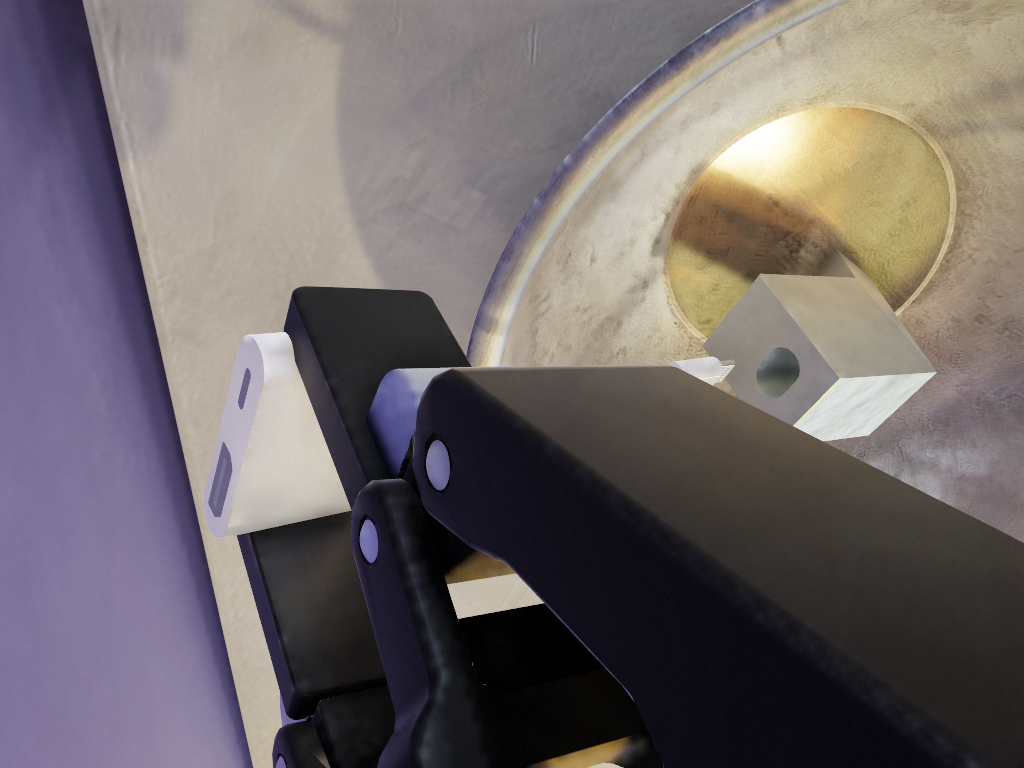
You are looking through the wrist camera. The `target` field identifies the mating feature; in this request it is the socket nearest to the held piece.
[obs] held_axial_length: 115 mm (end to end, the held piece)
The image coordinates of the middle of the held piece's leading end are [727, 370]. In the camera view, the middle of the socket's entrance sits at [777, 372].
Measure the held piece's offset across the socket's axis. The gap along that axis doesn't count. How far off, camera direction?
3.4 mm too close to the camera.

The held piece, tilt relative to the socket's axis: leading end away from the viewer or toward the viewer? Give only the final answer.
away

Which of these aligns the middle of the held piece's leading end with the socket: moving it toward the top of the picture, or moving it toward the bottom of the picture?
down

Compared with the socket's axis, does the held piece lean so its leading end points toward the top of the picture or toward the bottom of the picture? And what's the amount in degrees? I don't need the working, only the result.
up, 4°

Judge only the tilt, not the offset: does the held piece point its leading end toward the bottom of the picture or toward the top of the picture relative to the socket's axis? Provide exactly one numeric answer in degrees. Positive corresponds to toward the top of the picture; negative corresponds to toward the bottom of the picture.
4

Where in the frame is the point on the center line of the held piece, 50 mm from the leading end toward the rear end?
[563, 395]

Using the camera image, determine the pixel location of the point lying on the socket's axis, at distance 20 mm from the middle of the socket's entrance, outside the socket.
[721, 375]

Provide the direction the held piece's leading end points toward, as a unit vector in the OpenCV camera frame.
[0.77, -0.10, 0.63]

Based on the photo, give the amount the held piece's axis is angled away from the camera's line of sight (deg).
38°

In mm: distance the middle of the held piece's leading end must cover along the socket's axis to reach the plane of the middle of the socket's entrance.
21.6 mm

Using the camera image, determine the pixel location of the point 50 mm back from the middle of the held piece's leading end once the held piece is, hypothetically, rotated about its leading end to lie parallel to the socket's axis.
[552, 380]

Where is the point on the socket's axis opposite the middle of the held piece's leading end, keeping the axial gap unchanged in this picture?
[716, 376]
